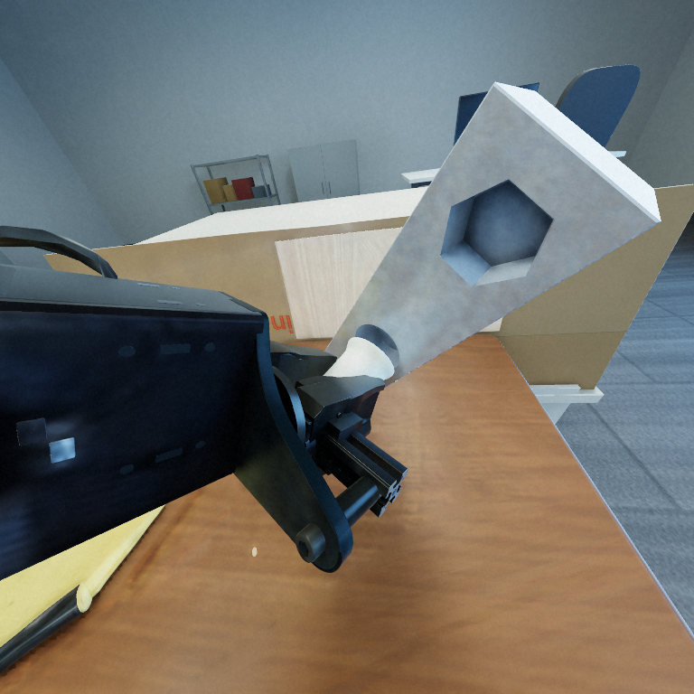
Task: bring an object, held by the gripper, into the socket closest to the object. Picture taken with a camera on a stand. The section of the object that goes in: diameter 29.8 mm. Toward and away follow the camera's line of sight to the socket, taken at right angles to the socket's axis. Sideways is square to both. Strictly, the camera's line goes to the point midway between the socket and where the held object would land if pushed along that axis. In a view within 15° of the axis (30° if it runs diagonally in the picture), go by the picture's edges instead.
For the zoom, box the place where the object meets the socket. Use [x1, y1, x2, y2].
[330, 300, 430, 400]
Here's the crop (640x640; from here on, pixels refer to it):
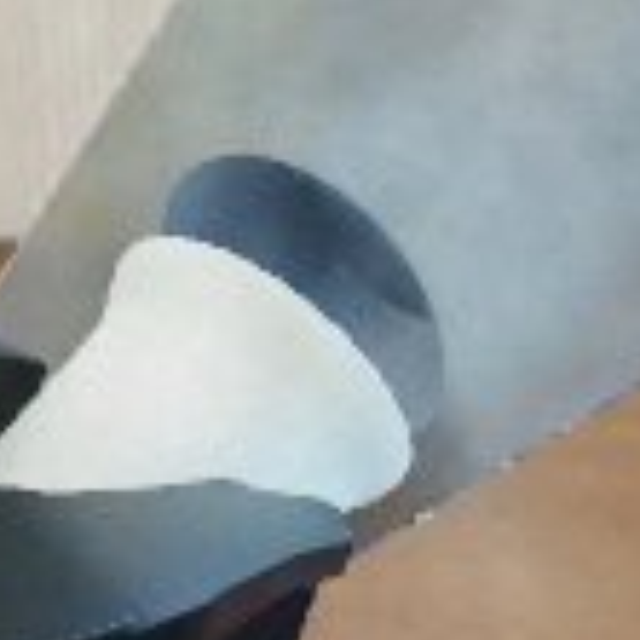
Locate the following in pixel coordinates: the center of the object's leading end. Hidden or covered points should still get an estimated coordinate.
(261, 365)
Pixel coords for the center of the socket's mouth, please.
(295, 306)
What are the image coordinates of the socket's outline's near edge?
(380, 227)
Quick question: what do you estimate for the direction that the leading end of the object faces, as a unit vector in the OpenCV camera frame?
[0.62, -0.69, 0.38]
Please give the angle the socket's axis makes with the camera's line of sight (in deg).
52°
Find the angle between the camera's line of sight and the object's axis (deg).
66°
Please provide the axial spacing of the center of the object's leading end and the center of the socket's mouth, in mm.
9.8 mm
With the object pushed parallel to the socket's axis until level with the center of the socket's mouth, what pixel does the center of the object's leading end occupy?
(328, 305)
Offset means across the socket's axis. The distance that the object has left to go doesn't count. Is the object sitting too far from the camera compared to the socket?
No
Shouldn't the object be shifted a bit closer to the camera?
No
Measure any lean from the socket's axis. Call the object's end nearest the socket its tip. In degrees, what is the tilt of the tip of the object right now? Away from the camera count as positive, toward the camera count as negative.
-11°
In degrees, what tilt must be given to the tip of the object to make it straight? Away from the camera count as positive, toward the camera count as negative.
+11°
